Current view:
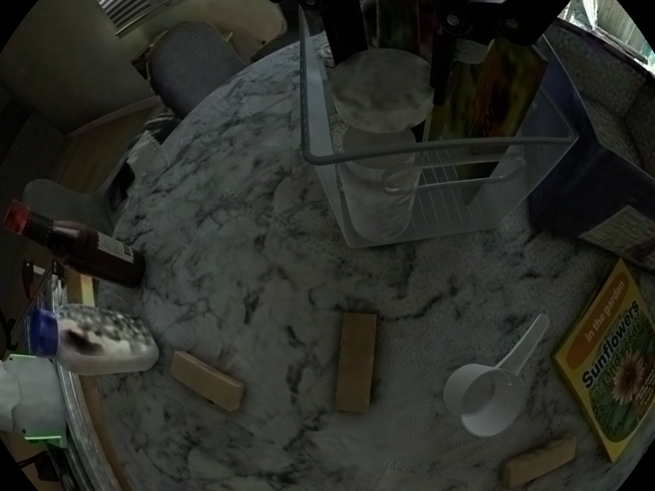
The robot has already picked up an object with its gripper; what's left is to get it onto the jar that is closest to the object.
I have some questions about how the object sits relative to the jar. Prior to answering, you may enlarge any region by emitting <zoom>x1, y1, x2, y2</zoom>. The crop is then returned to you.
<zoom>280, 10, 460, 190</zoom>
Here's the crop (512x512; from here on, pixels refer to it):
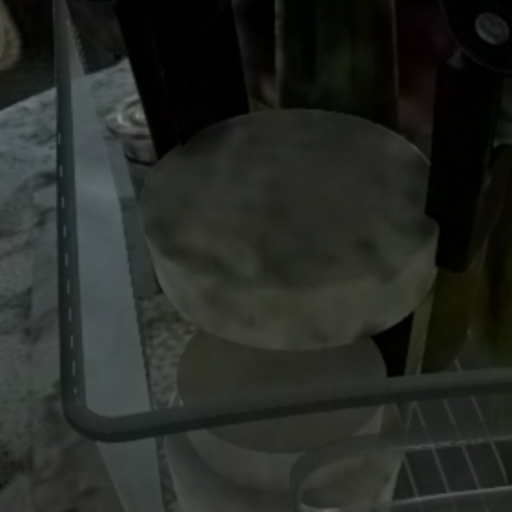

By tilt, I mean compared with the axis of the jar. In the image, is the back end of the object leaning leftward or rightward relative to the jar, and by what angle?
Leftward, 3°

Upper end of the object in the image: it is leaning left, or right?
left

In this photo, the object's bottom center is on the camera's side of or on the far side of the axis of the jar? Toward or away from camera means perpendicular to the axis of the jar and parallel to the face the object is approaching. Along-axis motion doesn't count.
Far side

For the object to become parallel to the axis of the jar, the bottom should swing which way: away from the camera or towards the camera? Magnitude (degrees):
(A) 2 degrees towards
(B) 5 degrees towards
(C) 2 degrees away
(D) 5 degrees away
B

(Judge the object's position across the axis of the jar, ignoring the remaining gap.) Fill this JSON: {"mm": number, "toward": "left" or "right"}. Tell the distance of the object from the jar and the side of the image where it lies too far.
{"mm": 3.3, "toward": "right"}
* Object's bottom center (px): (295, 246)
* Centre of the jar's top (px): (281, 369)
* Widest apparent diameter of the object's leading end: 282 px
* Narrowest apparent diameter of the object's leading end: 184 px
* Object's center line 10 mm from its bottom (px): (290, 202)
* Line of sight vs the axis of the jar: 42 degrees
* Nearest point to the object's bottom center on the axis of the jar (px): (275, 255)
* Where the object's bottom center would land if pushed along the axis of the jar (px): (298, 361)
